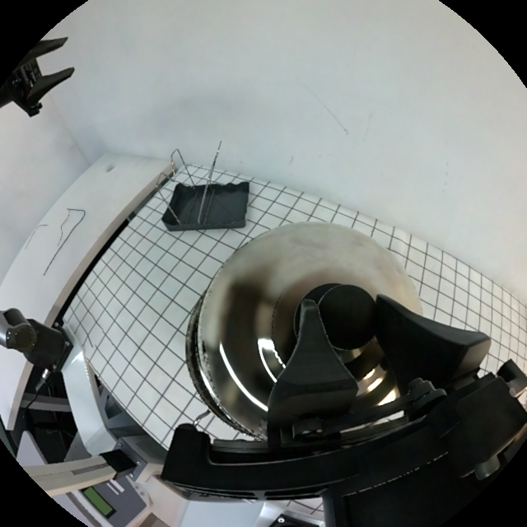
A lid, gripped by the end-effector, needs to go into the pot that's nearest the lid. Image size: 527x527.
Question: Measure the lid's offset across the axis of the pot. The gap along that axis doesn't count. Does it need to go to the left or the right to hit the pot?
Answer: left

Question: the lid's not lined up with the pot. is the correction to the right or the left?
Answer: to the left

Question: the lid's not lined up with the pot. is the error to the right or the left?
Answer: to the right

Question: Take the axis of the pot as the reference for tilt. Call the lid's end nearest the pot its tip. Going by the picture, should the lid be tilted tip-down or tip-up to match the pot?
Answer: tip-down

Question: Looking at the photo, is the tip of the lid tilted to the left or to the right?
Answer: To the left.

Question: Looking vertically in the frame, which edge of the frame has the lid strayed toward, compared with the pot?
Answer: The bottom edge
